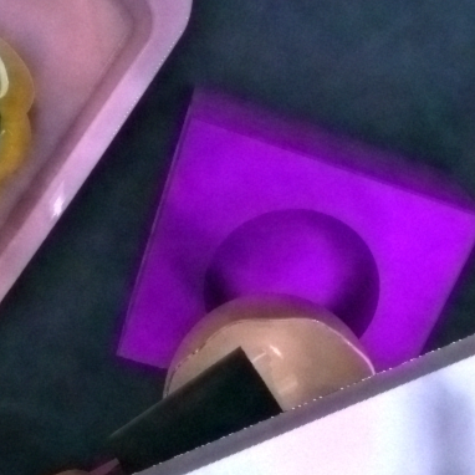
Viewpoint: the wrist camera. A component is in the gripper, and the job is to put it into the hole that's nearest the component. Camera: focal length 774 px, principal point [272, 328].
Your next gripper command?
Move the component 9 mm right and 5 mm toward the camera. Then push it straight in.
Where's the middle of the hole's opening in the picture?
[292, 293]
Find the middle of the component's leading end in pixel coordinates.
[263, 344]
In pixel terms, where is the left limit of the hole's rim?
[204, 304]
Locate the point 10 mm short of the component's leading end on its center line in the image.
[266, 366]
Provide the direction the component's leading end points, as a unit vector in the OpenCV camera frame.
[-0.08, -0.47, 0.88]
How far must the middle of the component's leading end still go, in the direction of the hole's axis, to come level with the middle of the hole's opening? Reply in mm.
17 mm
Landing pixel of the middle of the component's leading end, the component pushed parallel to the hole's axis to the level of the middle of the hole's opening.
[260, 314]
